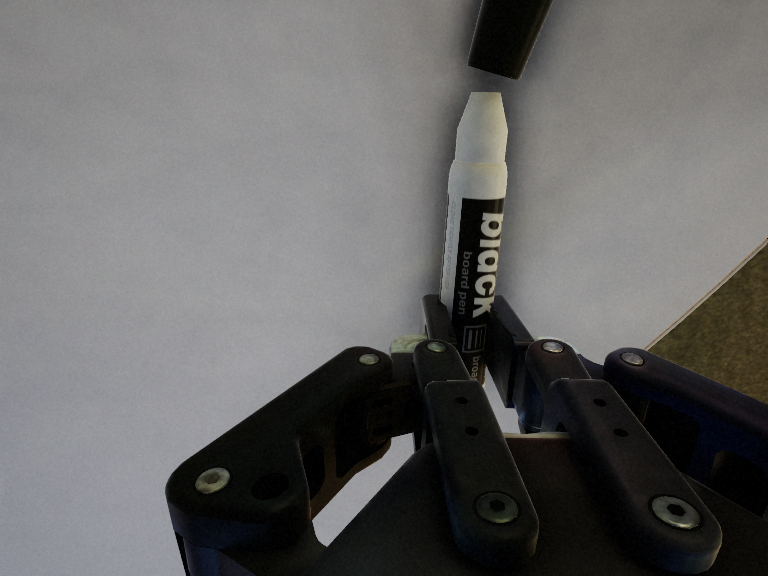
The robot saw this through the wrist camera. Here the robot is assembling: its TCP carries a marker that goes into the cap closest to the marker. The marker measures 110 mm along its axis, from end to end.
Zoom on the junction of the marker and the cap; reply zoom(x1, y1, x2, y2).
zoom(360, 0, 640, 280)
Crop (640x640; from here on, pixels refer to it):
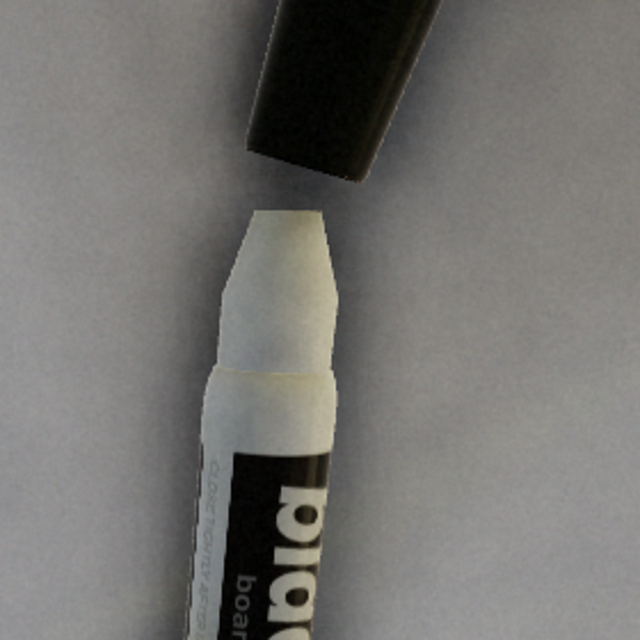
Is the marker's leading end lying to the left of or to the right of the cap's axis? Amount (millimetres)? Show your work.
Leading end at [287, 211], cap at [304, 163]
Gap along the axis ≈ 5.5 mm
Pushed straight in, it lands at [303, 163]
Its miss has a component of 0.2 px to the left
Scale that way ≈ 8.28 px/mm
Offset = 0.2 / 8.28 = 0.0 mm
So: 0.0 mm
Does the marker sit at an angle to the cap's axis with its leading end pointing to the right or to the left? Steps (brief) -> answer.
Leading end at [287, 211]
50 mm back along its center line: [250, 597]
If it were straight, that would be at [165, 575]
The difference has a component of 87.2 px to the right
At about 7.1 px/mm, that's 87.2 / 7.1 = 12.3 mm
Its rear end leans asin(12.3 / 50) = 14° that way, so its leading end points to the left
So: left
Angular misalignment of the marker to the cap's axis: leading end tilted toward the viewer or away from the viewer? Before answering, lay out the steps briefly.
If it were straight, the marker would be seen about 91° from end-on
It's seen about 88° from end-on
Its rear end leans 91 - 88 = 3° toward the viewer, so its leading end points away from the viewer
So: away
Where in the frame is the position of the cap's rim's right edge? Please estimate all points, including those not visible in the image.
[362, 181]
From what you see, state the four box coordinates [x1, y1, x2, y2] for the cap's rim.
[245, 146, 362, 181]
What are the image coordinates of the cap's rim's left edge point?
[245, 146]
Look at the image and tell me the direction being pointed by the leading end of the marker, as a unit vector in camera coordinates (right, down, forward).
[0.03, -0.93, -0.36]
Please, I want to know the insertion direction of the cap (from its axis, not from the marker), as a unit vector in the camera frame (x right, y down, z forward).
[0.26, -0.86, -0.43]
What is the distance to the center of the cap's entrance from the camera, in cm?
14.7 cm
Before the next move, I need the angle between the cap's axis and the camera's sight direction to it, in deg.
89
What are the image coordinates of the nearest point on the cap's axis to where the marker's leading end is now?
[288, 211]
